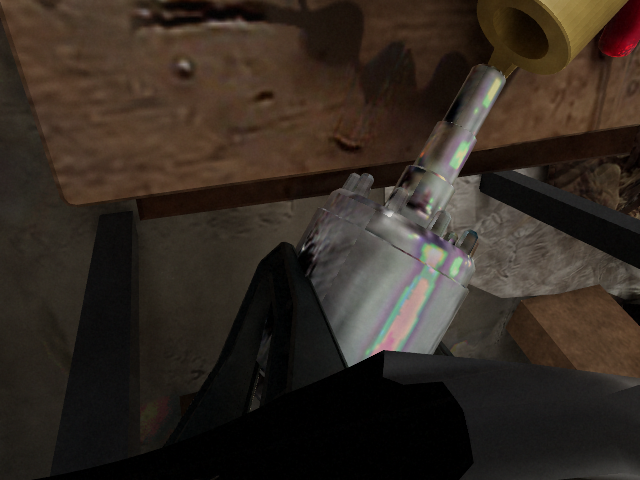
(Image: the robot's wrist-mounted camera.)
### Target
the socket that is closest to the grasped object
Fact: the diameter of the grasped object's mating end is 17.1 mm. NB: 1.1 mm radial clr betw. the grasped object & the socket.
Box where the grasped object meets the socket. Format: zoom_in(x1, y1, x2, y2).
zoom_in(270, 0, 640, 370)
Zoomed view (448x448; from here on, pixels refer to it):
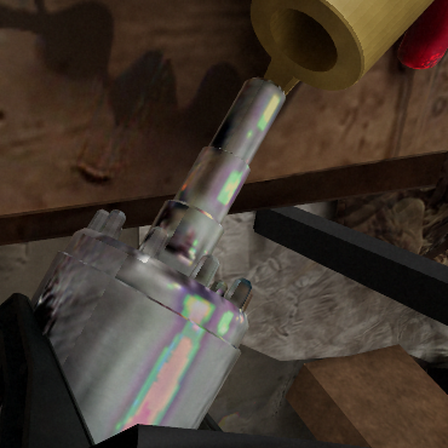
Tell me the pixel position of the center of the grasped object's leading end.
[266, 88]
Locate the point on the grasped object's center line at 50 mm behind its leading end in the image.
[171, 257]
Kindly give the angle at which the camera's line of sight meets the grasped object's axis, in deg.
65°
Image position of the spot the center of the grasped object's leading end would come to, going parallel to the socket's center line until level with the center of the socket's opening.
[293, 59]
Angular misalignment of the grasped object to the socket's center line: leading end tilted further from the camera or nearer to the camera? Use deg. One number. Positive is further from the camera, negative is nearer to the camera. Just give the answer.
+2
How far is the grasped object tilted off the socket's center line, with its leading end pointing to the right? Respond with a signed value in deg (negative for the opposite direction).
-14
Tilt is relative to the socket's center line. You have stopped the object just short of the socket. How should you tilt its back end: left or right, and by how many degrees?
Left, 14°
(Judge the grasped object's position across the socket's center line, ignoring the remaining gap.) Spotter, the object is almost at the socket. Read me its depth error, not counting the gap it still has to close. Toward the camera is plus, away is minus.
-9 mm
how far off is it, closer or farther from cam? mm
farther, 9 mm
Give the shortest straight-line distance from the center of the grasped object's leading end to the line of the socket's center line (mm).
9 mm
